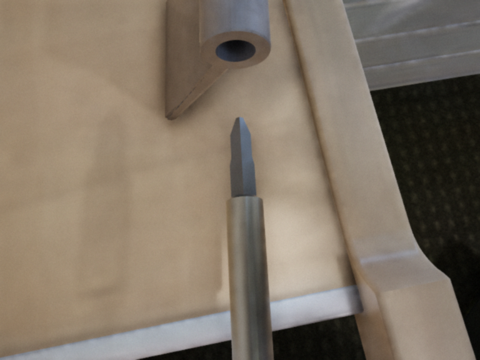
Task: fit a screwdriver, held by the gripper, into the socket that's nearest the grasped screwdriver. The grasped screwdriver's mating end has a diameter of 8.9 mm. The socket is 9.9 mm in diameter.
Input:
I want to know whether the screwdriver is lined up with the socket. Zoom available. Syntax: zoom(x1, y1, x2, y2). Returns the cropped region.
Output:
zoom(120, 0, 390, 270)
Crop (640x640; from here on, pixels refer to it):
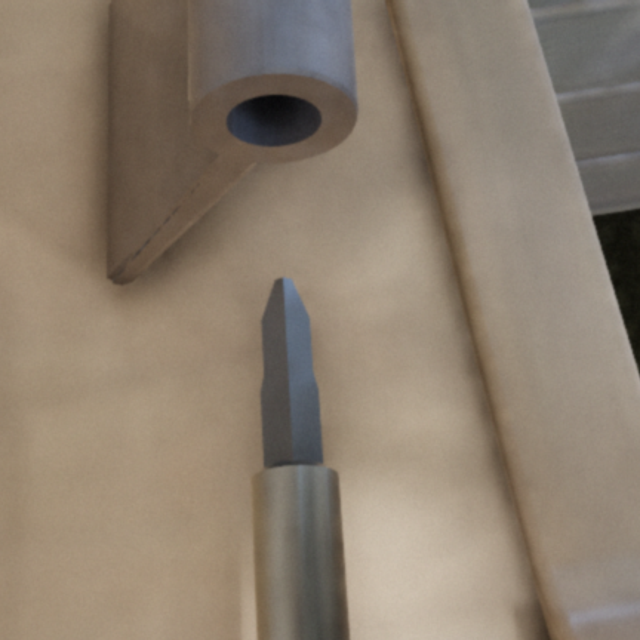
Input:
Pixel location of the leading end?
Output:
(283, 281)
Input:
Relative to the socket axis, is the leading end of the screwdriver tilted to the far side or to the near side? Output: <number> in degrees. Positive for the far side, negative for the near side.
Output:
2
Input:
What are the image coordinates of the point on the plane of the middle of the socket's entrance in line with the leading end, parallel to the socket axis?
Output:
(278, 159)
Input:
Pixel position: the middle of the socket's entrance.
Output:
(273, 121)
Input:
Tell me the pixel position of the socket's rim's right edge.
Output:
(321, 119)
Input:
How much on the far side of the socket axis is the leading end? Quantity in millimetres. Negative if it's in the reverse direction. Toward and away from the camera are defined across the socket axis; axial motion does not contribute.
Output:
7.8
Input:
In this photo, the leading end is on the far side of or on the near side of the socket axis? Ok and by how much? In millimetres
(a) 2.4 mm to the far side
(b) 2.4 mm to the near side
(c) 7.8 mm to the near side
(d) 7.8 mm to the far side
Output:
d
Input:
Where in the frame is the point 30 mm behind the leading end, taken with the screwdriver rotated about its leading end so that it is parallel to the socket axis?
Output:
(294, 561)
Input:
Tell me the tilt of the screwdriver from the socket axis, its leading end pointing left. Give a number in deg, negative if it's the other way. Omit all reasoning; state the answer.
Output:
1
